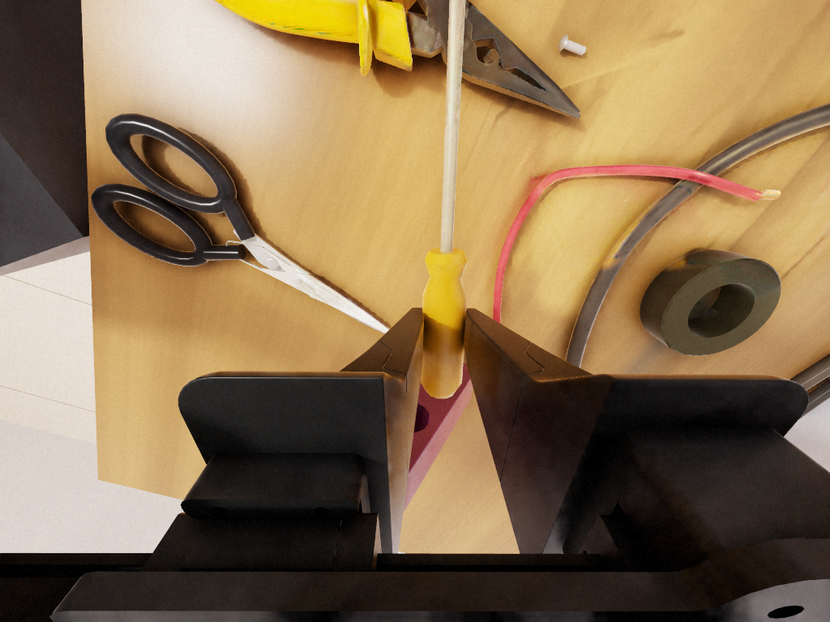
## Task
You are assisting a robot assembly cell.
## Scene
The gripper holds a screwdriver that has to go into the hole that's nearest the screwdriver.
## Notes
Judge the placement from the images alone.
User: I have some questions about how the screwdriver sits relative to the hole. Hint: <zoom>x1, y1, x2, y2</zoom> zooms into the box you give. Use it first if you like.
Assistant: <zoom>290, 280, 570, 560</zoom>
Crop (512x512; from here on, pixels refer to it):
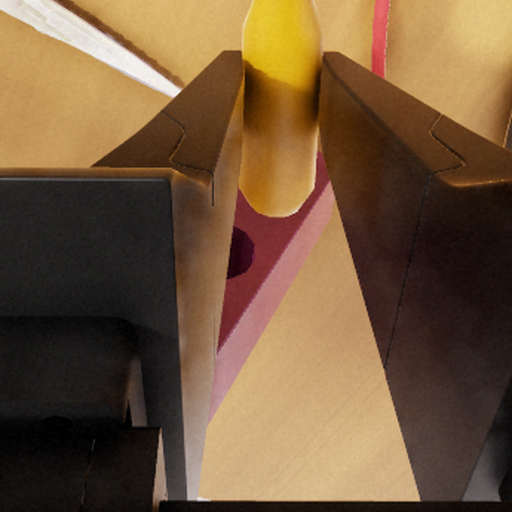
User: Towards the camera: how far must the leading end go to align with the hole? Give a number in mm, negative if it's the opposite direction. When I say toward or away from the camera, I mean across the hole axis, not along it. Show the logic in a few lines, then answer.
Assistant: Leading end at (274, 203), hole at (218, 249)
Gap along the axis ≈ 23.0 mm
Pushed straight in, it lands at (263, 276)
Its miss has a component of 19.4 px closer to the camera
Scale that way ≈ 3.12 px/mm
Offset = 19.4 / 3.12 = 6.2 mm
Final answer: -6.2
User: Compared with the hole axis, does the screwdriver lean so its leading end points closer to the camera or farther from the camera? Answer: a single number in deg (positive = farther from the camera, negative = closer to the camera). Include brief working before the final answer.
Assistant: Leading end at (274, 203)
30 mm back along its center line: (280, 84)
If it were straight, that would be at (293, 88)
The difference has a component of 3.6 px farther from the camera
At about 2.4 px/mm, that's 3.6 / 2.4 = 1.5 mm
Its rear end leans asin(1.5 / 30) = 3° that way, so its leading end points closer to the camera
Final answer: -3
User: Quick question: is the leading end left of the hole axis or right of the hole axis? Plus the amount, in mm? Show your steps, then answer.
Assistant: Leading end at (274, 203), hole at (218, 249)
Gap along the axis ≈ 23.0 mm
Pushed straight in, it lands at (263, 276)
Its miss has a component of 47.6 px right
Scale that way ≈ 4.01 px/mm
Offset = 47.6 / 4.01 = 11.9 mm
Final answer: right, 11.9 mm
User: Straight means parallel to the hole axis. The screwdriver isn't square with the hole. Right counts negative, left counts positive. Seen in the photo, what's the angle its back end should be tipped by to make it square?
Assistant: -5°
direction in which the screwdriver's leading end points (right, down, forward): [0.00, 0.92, 0.39]
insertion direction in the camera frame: [-0.09, 0.89, 0.45]
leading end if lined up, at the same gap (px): (226, 178)
